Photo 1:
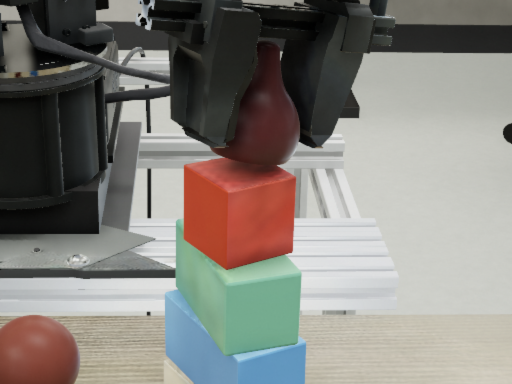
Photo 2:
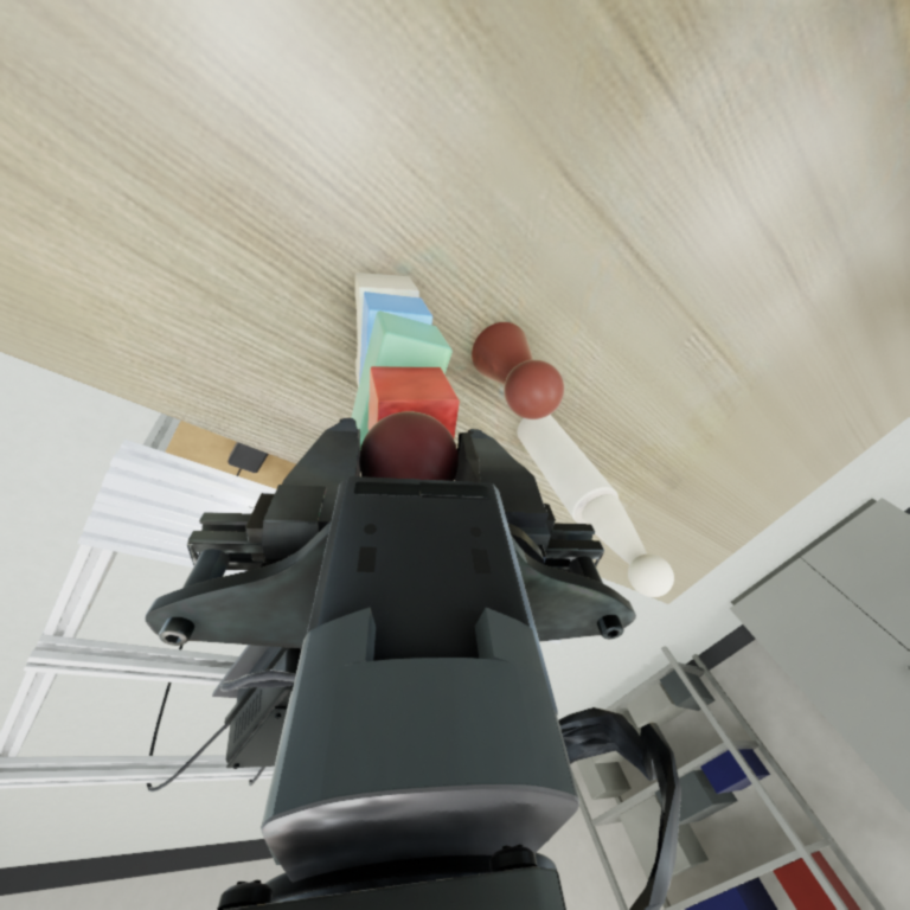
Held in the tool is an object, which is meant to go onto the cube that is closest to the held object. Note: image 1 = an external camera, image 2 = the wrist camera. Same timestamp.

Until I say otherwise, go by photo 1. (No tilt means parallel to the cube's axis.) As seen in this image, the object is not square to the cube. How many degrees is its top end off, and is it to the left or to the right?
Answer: 8 degrees, to the right
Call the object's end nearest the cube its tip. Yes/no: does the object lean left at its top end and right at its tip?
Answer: no
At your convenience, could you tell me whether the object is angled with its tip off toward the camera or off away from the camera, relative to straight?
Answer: Toward
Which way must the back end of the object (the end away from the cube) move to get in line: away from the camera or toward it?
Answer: Toward it
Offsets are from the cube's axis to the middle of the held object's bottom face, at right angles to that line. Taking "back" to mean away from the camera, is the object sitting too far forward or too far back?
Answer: too far back
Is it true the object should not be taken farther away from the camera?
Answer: Yes
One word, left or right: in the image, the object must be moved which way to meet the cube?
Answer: left
